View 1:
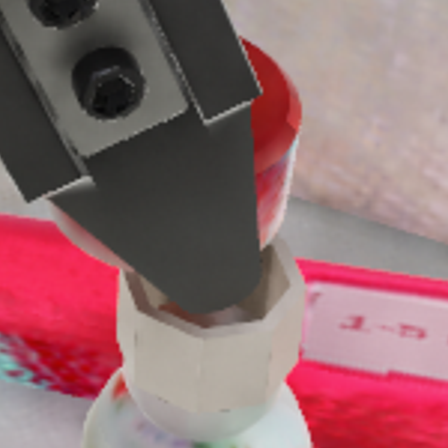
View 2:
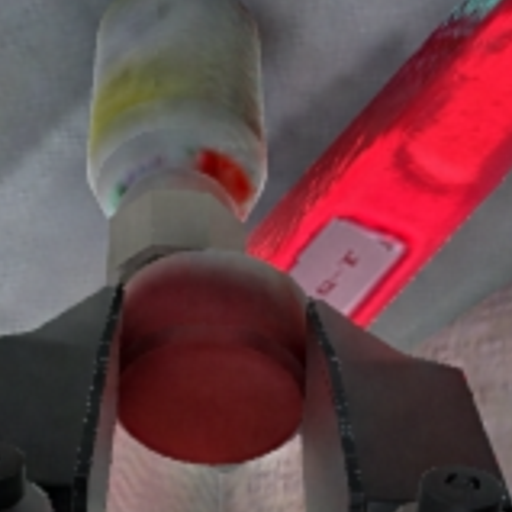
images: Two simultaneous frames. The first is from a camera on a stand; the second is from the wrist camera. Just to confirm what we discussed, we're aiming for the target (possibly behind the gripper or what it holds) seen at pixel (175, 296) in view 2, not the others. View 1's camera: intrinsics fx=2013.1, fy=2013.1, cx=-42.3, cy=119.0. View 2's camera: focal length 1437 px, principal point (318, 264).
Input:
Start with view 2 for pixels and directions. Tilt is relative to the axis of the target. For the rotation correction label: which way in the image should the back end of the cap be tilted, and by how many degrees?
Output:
Right, 4°
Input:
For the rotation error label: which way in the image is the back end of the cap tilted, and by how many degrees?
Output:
Left, 4°
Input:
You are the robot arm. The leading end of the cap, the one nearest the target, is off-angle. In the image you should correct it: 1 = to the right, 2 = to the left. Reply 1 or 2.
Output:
2
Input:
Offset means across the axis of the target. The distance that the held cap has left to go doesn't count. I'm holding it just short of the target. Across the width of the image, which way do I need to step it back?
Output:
To the left.
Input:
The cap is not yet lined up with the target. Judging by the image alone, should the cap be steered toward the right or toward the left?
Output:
Toward the left
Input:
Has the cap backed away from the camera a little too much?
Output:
No
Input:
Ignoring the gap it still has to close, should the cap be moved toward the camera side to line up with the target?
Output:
No
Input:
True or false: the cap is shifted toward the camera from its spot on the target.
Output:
True
